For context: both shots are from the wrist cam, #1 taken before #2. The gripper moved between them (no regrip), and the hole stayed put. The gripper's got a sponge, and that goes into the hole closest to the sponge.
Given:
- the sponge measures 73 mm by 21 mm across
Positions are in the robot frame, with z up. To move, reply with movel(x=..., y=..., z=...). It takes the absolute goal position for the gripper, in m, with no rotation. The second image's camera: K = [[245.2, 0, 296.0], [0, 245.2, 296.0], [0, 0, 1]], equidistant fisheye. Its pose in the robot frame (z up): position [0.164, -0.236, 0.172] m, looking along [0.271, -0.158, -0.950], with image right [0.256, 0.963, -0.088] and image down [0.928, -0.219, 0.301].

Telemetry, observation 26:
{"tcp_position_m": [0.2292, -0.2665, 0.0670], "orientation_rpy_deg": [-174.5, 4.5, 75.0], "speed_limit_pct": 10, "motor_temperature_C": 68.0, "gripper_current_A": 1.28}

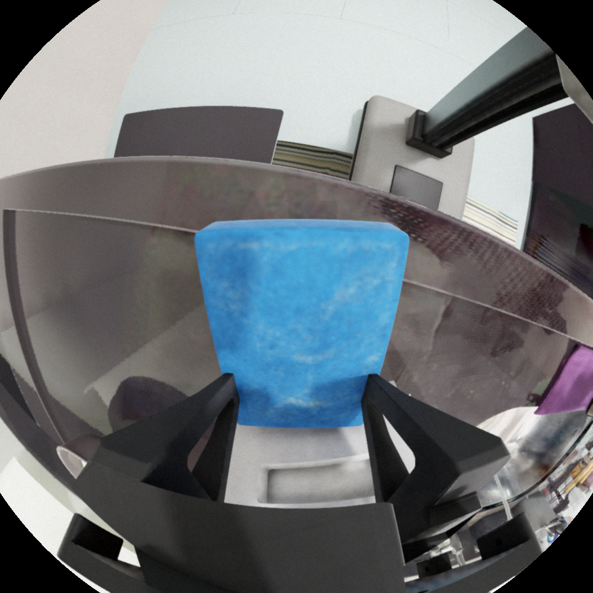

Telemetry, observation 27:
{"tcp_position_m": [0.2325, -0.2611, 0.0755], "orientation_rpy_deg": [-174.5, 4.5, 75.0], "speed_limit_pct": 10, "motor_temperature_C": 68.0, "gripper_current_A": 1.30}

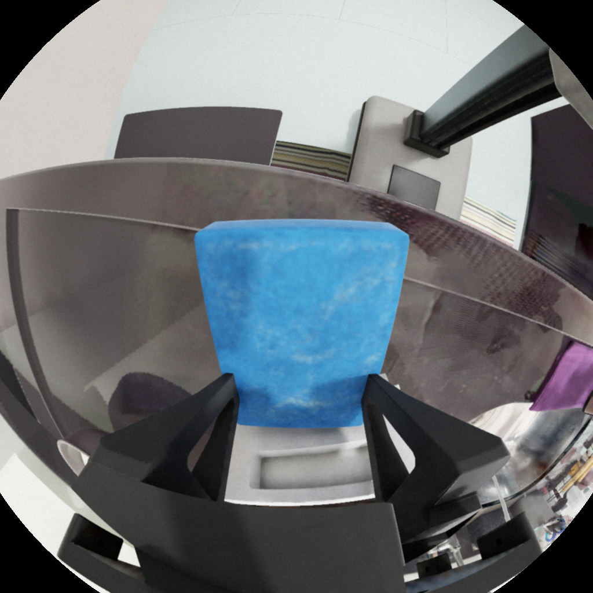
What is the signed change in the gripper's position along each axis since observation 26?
[0.0033, 0.0054, 0.0085]
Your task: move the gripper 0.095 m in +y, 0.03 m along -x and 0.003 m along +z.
movel(x=0.2025, y=-0.1661, z=0.0785)
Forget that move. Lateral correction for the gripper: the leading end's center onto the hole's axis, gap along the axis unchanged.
movel(x=0.2432, y=-0.2570, z=0.1040)
